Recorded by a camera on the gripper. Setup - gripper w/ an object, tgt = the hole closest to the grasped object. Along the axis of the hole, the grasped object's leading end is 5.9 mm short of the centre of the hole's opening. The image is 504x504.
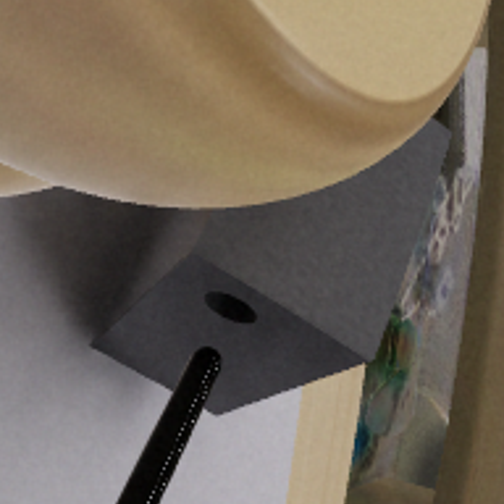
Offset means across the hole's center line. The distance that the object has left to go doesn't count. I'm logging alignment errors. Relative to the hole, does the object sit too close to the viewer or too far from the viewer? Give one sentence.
It sits too far from the viewer.
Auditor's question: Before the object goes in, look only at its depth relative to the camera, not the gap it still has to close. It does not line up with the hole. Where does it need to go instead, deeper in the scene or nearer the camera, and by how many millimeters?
Nearer the camera, 6 mm
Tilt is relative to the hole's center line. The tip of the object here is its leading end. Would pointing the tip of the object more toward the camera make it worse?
No
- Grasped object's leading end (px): (212, 349)
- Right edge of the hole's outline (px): (256, 320)
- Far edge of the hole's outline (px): (225, 318)
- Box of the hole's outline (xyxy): [204, 291, 256, 323]
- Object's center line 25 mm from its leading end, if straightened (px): (153, 477)
